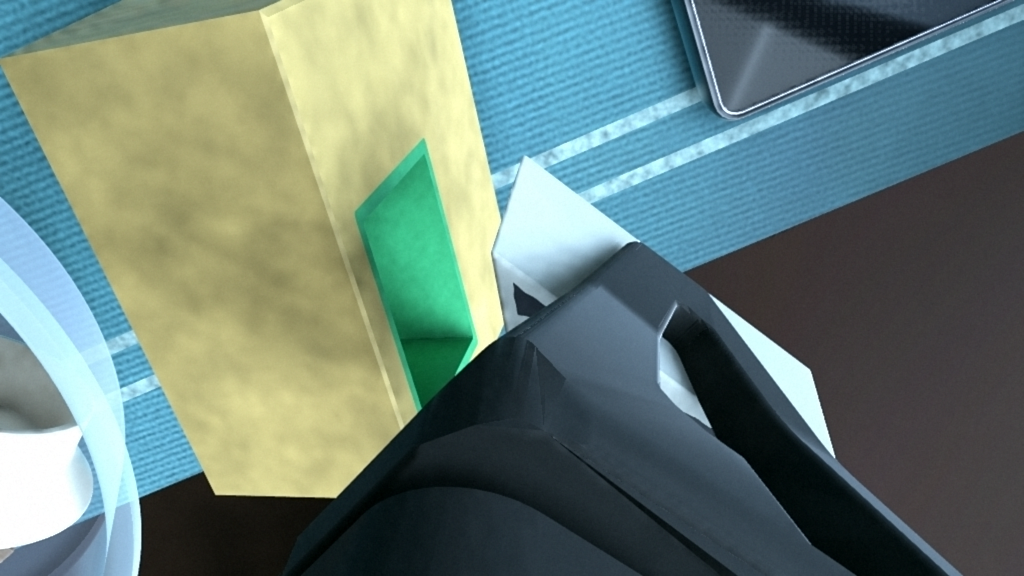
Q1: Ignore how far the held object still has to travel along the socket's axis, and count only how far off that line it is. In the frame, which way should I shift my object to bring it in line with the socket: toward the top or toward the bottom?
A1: top
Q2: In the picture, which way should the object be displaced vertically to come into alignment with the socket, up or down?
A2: Up
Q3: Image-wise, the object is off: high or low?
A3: Low
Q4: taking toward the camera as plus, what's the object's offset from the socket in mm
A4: +27 mm
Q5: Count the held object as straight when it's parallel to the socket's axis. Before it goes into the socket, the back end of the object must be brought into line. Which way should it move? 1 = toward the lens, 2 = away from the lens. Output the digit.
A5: 1
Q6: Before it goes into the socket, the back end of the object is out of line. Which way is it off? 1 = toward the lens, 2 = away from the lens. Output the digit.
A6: 2
